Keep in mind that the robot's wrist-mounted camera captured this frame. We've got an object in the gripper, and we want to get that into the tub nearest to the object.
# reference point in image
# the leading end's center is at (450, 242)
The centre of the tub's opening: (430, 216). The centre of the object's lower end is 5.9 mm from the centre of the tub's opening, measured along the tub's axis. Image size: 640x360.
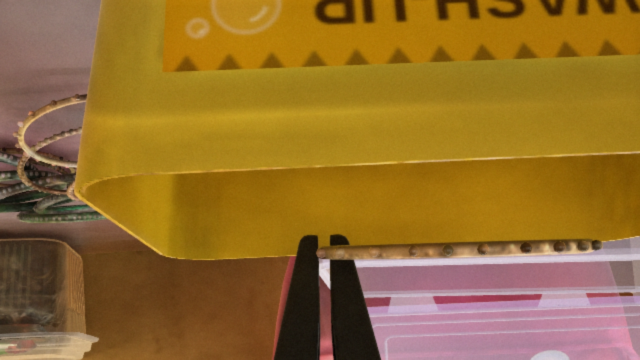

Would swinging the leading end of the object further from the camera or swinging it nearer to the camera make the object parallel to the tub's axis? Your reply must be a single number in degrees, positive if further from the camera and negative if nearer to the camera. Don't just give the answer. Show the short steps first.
If it were straight, the object would be seen about 80° from end-on
It's seen about 90° from end-on
Its tail end leans 90 - 80 = 10° further from the camera, so its leading end points nearer to the camera
=> 10
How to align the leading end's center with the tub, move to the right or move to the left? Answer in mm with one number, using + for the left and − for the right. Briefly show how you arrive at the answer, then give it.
Leading end at (450, 242), tub at (430, 216)
Gap along the axis ≈ 5.9 mm
Pushed straight in, it lands at (447, 214)
Its miss has a component of 16.9 px to the right
Scale that way ≈ 4.84 px/mm
Offset = 16.9 / 4.84 = 3.5 mm
=> 3.5
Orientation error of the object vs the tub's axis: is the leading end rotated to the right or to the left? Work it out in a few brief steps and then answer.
Leading end at (450, 242)
10 mm back along its center line: (452, 291)
If it were straight, that would be at (455, 291)
The difference has a component of 2.8 px to the left
At about 5.0 px/mm, that's 2.8 / 5.0 = 0.6 mm
Its tail end leans asin(0.6 / 10) = 3° that way, so its leading end points to the right
=> right
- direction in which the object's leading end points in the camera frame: [-0.03, -0.99, 0.11]
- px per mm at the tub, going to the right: 4.8
